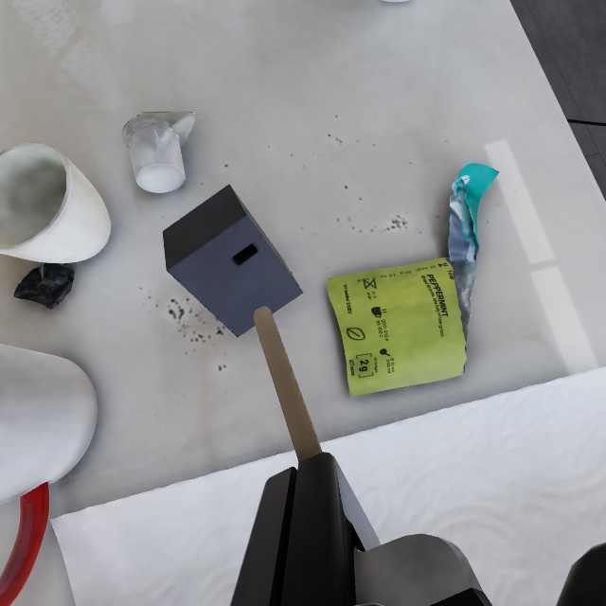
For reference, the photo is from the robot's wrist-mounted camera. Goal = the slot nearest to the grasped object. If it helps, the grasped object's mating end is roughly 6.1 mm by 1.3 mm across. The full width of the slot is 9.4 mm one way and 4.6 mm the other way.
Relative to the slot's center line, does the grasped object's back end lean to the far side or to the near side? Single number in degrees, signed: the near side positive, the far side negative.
-10

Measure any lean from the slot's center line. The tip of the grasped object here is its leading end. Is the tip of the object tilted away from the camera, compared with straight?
No

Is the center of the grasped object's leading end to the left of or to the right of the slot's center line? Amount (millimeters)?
Left, 3 mm

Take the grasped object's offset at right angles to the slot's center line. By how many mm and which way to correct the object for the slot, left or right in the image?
3 mm right

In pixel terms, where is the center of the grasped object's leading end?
(259, 308)

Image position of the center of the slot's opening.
(245, 254)

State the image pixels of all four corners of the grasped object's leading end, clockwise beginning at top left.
(251, 312), (266, 303), (268, 305), (253, 314)

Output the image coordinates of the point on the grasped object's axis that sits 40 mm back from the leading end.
(302, 435)

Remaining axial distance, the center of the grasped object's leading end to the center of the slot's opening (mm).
33 mm

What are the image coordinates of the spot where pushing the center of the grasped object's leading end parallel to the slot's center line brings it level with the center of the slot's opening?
(238, 256)

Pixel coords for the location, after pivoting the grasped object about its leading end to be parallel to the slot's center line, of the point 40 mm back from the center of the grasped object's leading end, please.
(305, 417)
